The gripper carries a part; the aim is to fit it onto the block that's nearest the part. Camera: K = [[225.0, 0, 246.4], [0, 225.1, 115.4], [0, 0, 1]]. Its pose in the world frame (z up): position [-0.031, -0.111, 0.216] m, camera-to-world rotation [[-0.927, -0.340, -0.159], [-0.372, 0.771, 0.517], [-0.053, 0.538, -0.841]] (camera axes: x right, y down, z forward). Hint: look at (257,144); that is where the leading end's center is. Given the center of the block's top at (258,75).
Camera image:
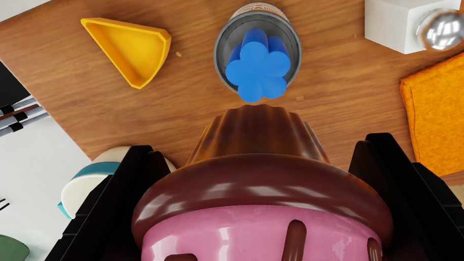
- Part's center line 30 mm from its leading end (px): (259,259)
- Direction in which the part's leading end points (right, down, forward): [0.03, -0.68, 0.73]
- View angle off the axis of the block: 22.3 deg
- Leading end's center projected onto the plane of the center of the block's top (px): (259,63)
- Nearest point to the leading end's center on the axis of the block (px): (256,161)
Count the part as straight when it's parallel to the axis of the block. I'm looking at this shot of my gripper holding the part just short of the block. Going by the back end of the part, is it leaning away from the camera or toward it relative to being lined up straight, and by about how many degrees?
Away from the camera, 10.4°
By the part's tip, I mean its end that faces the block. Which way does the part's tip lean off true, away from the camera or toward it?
Toward
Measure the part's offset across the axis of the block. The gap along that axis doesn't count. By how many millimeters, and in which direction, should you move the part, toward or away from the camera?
6.8 mm away from the camera
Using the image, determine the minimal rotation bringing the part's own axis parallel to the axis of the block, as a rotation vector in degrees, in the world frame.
[9, 5, 0]
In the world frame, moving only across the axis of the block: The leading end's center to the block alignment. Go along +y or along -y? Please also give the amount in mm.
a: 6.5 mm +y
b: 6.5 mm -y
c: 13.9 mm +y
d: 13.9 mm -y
a
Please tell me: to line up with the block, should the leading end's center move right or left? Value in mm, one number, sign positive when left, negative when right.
+0.3
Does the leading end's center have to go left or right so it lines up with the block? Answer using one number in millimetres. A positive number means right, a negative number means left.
-0.3
